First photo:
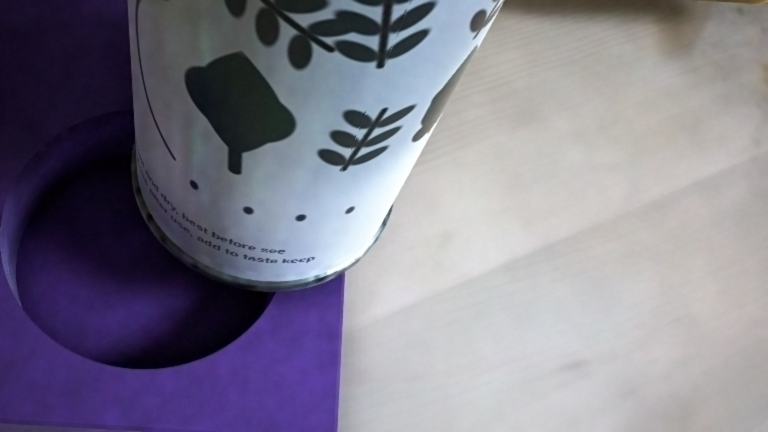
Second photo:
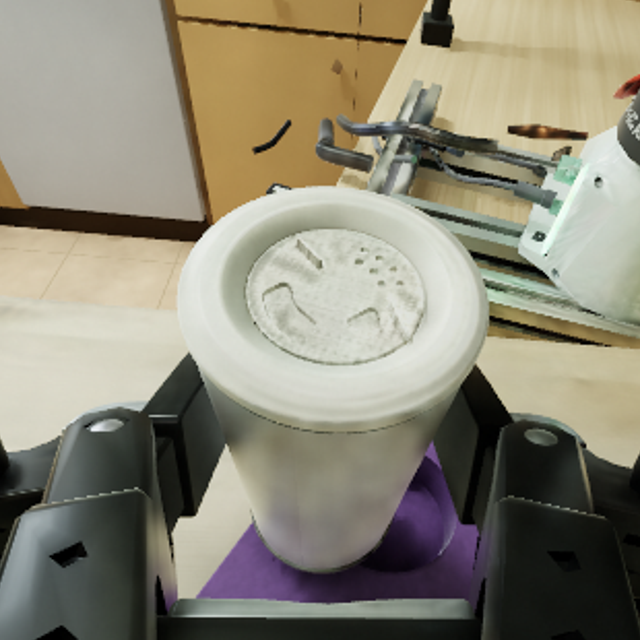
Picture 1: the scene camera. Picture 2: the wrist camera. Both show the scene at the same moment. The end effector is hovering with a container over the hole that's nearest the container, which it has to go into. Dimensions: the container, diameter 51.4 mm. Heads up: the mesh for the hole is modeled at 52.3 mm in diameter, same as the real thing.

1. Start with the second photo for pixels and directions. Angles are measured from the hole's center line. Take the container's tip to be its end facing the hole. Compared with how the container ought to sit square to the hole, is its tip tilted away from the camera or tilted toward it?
Away from the camera

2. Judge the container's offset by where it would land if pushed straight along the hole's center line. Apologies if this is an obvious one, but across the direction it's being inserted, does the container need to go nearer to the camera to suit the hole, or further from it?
further

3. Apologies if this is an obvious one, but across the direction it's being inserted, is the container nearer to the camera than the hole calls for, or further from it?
nearer

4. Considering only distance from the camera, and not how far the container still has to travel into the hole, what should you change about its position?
Move it farther from the camera

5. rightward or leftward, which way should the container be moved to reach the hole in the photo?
rightward

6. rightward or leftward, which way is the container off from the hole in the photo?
leftward

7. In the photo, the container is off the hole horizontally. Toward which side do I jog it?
The right side
